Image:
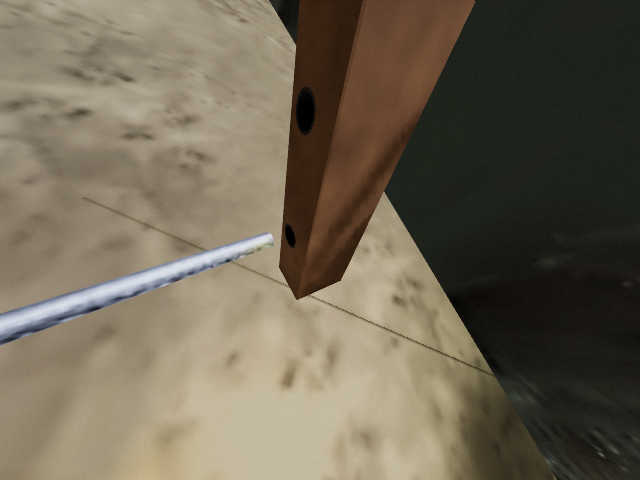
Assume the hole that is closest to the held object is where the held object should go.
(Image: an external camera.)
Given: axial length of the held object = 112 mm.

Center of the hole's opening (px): [289, 236]
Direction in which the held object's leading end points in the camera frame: [0.73, -0.30, 0.61]
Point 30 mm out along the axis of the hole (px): [212, 255]
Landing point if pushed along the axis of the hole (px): [290, 234]
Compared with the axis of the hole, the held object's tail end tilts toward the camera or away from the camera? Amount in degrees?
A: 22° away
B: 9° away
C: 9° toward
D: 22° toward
C
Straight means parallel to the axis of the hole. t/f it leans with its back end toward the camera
true
